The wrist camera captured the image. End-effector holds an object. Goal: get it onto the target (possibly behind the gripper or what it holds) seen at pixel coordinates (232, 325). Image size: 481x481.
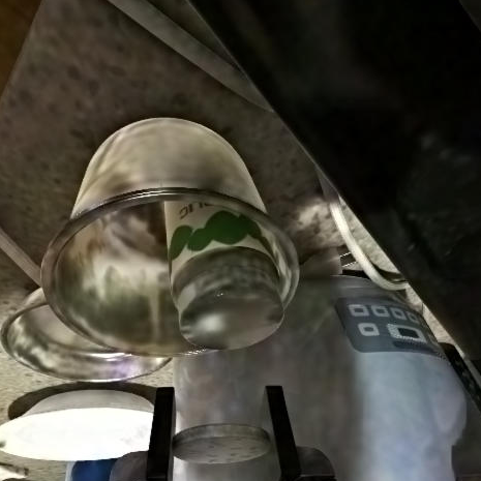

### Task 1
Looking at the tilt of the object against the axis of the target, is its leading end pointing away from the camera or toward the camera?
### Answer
Away
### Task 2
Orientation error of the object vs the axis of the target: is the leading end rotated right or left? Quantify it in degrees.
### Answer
Right, 4°
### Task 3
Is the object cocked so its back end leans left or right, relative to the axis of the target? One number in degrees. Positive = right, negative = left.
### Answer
-4
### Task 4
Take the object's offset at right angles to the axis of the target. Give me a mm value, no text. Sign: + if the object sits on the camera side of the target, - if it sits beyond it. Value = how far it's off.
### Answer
-27
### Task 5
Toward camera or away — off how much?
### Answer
27 mm away from the camera.
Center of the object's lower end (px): (220, 438)
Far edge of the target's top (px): (234, 350)
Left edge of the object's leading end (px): (171, 442)
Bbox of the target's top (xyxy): [180, 292, 284, 351]
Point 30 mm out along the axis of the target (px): (246, 400)
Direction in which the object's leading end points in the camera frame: [-0.05, -0.80, 0.59]
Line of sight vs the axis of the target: 58°
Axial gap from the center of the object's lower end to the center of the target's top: 34 mm
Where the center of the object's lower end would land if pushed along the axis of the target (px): (210, 361)
